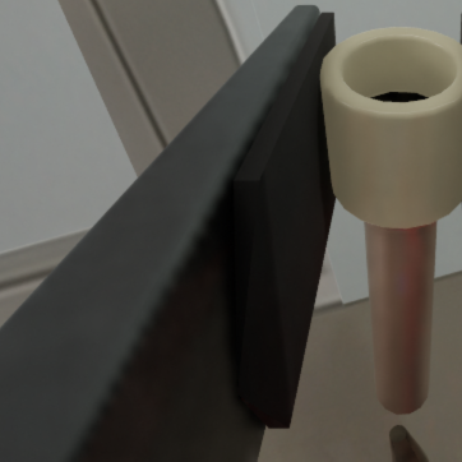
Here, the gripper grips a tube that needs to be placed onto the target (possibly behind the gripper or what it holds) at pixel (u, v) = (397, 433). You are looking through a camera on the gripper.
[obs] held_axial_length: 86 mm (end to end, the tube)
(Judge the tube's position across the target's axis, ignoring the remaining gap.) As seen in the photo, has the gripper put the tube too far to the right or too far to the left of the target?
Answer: It has put it too far to the right.
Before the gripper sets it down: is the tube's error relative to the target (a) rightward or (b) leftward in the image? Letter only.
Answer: a
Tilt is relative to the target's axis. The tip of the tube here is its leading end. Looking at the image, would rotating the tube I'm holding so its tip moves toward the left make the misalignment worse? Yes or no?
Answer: Yes
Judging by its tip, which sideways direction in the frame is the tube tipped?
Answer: Left
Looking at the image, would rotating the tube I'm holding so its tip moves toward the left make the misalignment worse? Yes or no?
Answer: Yes
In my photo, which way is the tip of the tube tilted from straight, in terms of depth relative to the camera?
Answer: Away from the camera
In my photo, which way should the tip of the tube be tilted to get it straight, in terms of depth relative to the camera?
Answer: Toward the camera
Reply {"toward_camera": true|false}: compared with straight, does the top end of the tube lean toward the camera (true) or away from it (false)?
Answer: {"toward_camera": true}
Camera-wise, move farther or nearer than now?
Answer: Nearer
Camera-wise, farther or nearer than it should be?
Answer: Farther
